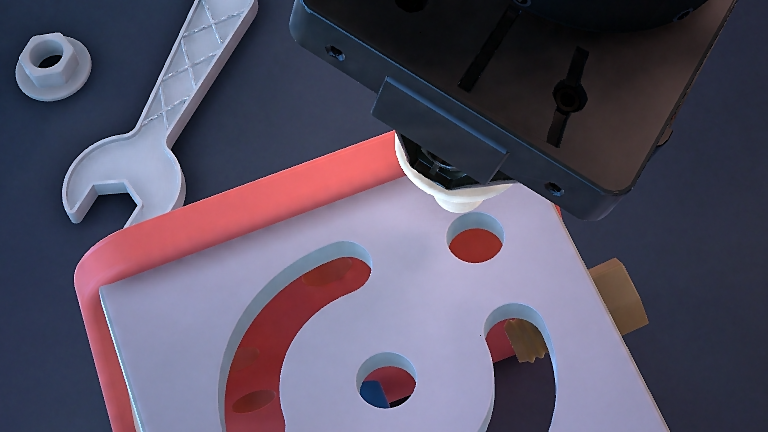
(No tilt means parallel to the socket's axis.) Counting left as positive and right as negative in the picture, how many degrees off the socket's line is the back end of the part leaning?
-4.7°
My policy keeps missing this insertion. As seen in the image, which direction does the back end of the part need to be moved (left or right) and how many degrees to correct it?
Left, 4.7 degrees
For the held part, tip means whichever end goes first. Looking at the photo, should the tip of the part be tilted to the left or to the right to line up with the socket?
To the right.
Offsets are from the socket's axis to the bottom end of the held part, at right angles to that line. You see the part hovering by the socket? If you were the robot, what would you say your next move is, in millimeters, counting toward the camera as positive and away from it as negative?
+3.5 mm
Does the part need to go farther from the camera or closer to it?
Closer to the camera, by 3.5 mm.
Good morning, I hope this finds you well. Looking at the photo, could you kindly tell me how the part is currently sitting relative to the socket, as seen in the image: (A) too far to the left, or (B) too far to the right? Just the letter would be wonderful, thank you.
A
